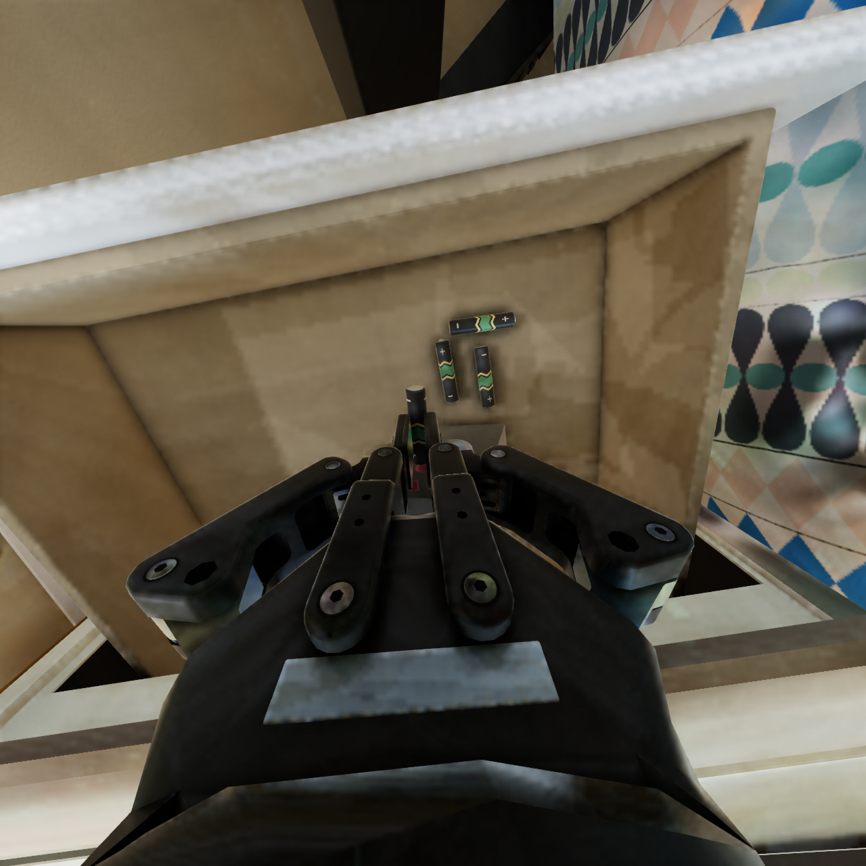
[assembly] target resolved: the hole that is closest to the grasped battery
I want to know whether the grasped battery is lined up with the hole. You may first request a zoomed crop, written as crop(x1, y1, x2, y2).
crop(380, 400, 480, 500)
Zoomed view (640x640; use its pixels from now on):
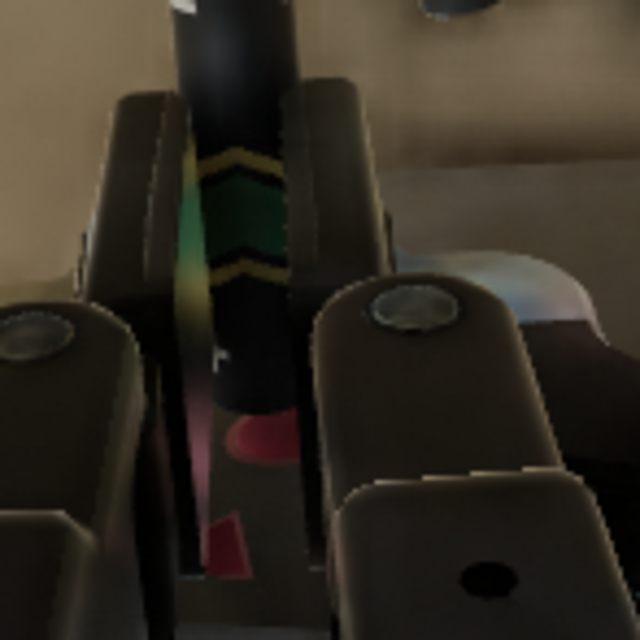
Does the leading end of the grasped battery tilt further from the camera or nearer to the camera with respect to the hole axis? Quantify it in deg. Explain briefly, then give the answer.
If it were straight, the grasped battery would be seen about 64° from end-on
It's seen about 56° from end-on
Its back end leans 64 - 56 = 8° nearer to the camera, so its leading end points further from the camera
Answer: Further, 8°
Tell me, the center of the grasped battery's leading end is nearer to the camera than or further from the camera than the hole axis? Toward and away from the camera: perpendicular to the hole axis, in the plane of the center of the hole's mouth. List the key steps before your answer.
Leading end at (264, 401), hole at (295, 428)
Gap along the axis ≈ 2.2 mm
Pushed straight in, it lands at (269, 424)
Its miss has a component of 9.8 px further from the camera
Scale that way ≈ 5.25 px/mm
Offset = 9.8 / 5.25 = 1.9 mm
Answer: Further
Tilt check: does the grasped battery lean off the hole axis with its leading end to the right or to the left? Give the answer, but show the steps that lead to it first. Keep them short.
Leading end at (264, 401)
30 mm back along its center line: (239, 86)
If it were straight, that would be at (191, 75)
The difference has a component of 43.4 px to the right
At about 12.59 px/mm, that's 43.4 / 12.59 = 3.4 mm
Its back end leans asin(3.4 / 30) = 7° that way, so its leading end points to the left
Answer: Left
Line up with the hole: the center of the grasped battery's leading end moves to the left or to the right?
Right
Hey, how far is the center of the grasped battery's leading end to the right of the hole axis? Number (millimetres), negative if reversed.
-2.1
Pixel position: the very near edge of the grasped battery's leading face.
(269, 429)
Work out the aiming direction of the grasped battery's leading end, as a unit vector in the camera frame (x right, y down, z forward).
[0.05, 0.88, 0.47]
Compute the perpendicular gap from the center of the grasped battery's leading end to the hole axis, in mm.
2.8 mm
